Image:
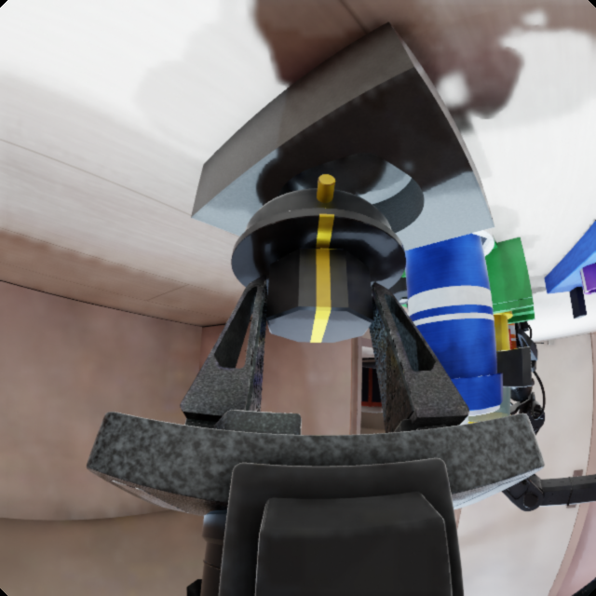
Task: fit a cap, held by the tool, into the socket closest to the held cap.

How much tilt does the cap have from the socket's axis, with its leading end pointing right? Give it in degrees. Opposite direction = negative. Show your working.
Leading end at (318, 237)
30 mm back along its center line: (318, 293)
If it were straight, that would be at (318, 297)
The difference has a component of 1.6 px right
At about 2.27 px/mm, that's 1.6 / 2.27 = 0.7 mm
Its tail end leans asin(0.7 / 30) = 1° that way, so its leading end points left
Answer: -1
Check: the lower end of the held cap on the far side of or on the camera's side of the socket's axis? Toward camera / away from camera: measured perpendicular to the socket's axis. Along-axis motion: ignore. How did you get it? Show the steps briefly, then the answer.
Leading end at (318, 237), socket at (350, 209)
Gap along the axis ≈ 21.8 mm
Pushed straight in, it lands at (318, 200)
Its miss has a component of 10.2 px towards the camera
Scale that way ≈ 1.02 px/mm
Offset = 10.2 / 1.02 = 10.0 mm
Answer: camera's side
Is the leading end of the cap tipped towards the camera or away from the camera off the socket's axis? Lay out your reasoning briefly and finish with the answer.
If it were straight, the cap would be seen about 63° from end-on
It's seen about 53° from end-on
Its tail end leans 63 - 53 = 10° towards the camera, so its leading end points away from the camera
Answer: away
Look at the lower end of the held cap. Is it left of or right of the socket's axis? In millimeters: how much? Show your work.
Leading end at (318, 237), socket at (350, 209)
Gap along the axis ≈ 21.8 mm
Pushed straight in, it lands at (318, 200)
Its miss has a component of 31.9 px left
Scale that way ≈ 1.89 px/mm
Offset = 31.9 / 1.89 = 16.9 mm
Answer: 16.9 mm left
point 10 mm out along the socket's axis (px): (351, 225)
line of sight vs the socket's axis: 58°
